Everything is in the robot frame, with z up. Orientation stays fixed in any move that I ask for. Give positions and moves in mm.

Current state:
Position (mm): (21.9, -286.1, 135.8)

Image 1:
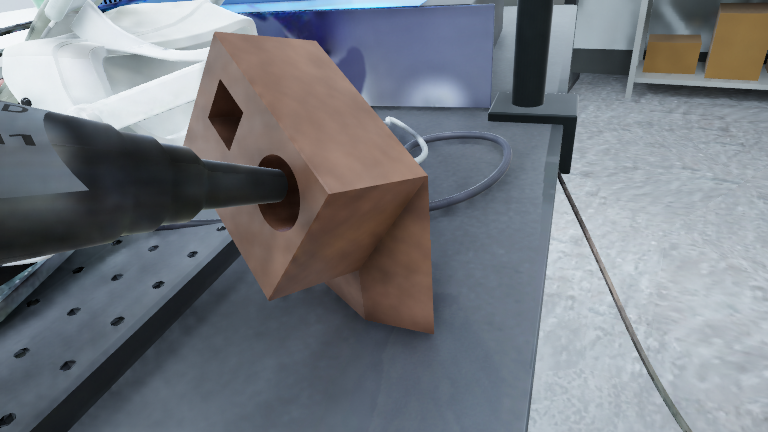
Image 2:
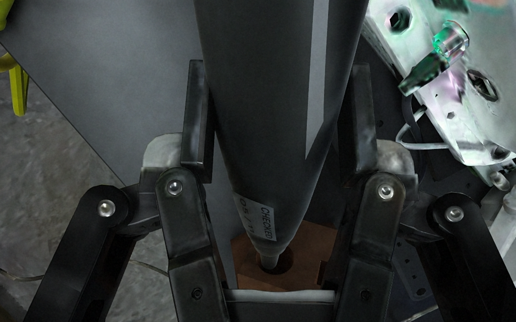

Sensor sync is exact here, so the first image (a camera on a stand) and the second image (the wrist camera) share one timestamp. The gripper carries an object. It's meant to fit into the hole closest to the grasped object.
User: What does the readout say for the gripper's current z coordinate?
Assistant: 135.8 mm
